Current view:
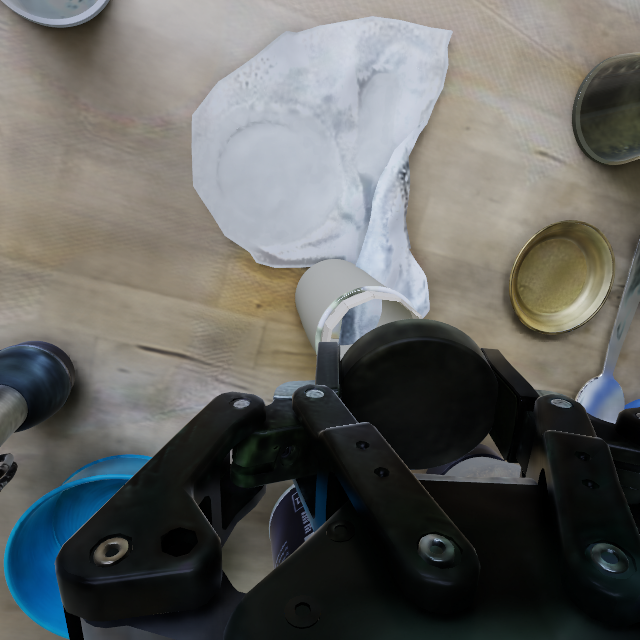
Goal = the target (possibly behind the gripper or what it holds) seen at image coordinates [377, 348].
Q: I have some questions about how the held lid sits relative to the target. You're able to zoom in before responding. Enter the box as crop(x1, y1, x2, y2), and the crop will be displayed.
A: crop(210, 250, 490, 530)
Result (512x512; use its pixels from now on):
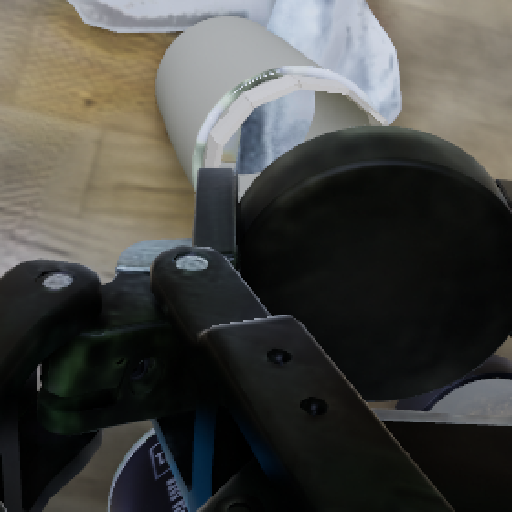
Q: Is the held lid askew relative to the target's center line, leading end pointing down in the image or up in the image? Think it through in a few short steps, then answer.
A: Leading end at (367, 247)
10 mm back along its center line: (376, 280)
If it were straight, that would be at (388, 270)
The difference has a component of 10.3 px down in the image
At about 5.38 px/mm, that's 10.3 / 5.38 = 1.9 mm
Its rear end leans asin(1.9 / 10) = 11° that way, so its leading end points up in the image
Answer: up
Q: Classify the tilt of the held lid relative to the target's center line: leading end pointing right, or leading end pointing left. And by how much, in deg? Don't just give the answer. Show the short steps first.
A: Leading end at (367, 247)
10 mm back along its center line: (376, 280)
If it were straight, that would be at (388, 270)
The difference has a component of 10.3 px left
At about 5.55 px/mm, that's 10.3 / 5.55 = 1.9 mm
Its rear end leans asin(1.9 / 10) = 11° that way, so its leading end points right
Answer: right, 11°
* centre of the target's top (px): (306, 179)
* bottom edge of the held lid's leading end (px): (356, 357)
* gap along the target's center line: 39.3 mm
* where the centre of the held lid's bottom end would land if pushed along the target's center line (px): (304, 180)
